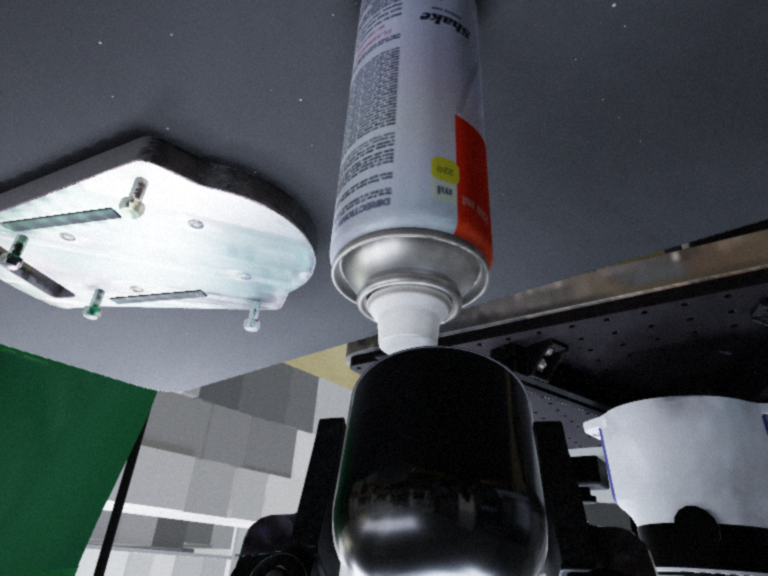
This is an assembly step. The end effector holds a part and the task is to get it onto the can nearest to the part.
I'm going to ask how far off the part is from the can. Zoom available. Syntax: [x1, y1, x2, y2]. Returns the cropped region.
[290, 246, 620, 576]
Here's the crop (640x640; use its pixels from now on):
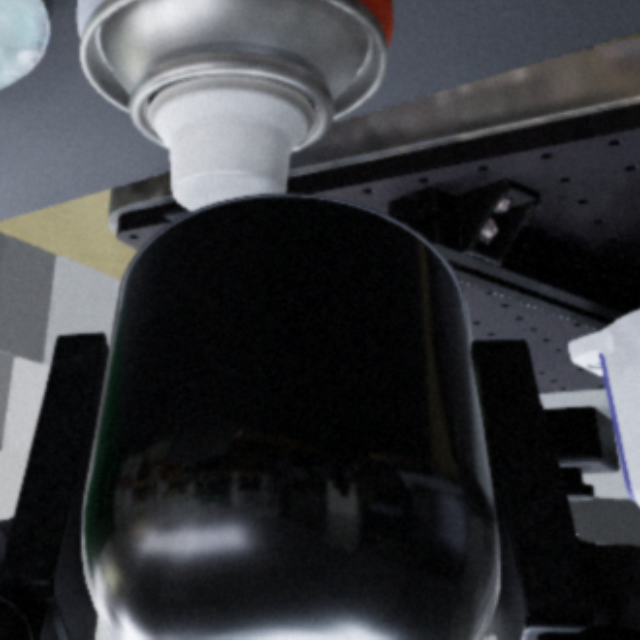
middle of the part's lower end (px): (289,321)
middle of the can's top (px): (228,198)
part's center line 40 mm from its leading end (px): (285,581)
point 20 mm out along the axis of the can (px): (224,329)
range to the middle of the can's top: 15.1 cm
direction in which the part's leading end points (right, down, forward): [0.10, -0.58, 0.81]
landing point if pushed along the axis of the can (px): (288,225)
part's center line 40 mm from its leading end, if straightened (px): (290,619)
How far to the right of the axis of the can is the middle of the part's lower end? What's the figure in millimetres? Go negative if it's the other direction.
9.4
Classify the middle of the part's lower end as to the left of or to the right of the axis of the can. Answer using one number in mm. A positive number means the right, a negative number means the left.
9.4
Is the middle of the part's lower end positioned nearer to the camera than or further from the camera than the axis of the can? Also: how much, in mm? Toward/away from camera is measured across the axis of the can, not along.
further, 10.3 mm
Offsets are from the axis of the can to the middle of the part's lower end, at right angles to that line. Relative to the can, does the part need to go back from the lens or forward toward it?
Forward toward the lens, 10.3 mm.
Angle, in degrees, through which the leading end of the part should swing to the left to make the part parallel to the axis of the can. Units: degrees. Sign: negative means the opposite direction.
1
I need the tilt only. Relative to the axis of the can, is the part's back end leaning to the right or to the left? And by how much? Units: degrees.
left, 1°
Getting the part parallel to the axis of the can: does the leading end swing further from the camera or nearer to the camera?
nearer
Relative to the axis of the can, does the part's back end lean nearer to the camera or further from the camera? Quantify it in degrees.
nearer, 24°
